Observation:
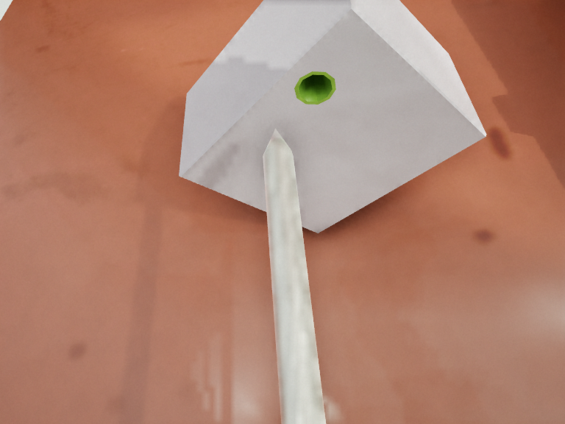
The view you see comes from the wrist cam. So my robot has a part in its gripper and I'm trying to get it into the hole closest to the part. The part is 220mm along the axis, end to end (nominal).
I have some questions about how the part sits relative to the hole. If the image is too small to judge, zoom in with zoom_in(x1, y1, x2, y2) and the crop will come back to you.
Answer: zoom_in(150, 60, 380, 290)
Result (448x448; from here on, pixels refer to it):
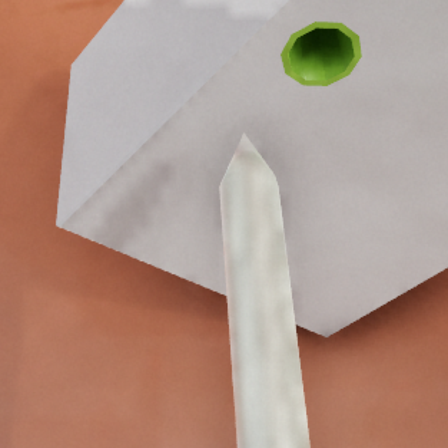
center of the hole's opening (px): (321, 55)
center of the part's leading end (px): (243, 132)
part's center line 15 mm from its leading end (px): (257, 279)
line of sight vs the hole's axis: 41°
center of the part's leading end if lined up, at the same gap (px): (332, 123)
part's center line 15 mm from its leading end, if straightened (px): (255, 279)
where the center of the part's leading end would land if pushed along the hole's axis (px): (238, 64)

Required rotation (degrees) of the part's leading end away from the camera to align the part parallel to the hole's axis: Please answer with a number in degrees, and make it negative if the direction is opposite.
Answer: 0
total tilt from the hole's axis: 1°
